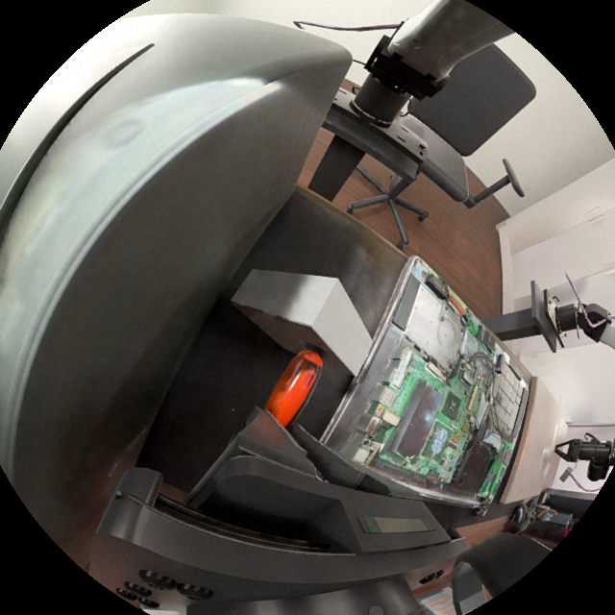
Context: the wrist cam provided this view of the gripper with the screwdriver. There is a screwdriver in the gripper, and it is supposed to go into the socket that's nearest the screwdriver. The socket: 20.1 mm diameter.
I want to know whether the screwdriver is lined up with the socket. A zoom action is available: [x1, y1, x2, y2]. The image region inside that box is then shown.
[250, 310, 360, 420]
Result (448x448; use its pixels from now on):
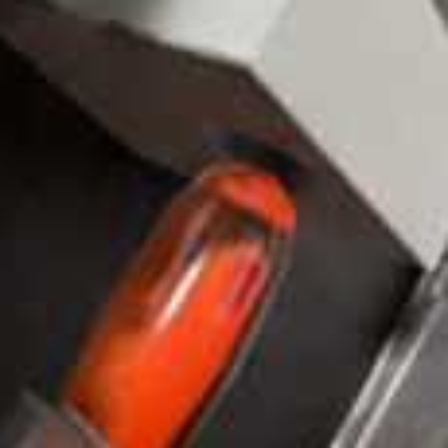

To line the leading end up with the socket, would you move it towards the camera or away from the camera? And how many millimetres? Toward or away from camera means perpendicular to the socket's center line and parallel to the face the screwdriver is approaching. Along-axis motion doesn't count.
Hard to tell from this view: somewhere between 5.0 mm towards and 6.0 mm away. A closer look or another angle would help.
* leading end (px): (261,174)
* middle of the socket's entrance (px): (268,163)
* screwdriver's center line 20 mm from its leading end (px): (189,305)
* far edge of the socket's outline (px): (261,175)
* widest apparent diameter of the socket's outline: 146 px
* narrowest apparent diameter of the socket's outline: 30 px
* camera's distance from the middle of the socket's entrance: 13.4 cm
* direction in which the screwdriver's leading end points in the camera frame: [0.48, -0.81, 0.33]
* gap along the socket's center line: 2.3 mm
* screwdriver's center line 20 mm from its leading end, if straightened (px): (189,304)
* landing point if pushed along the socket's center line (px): (269,159)
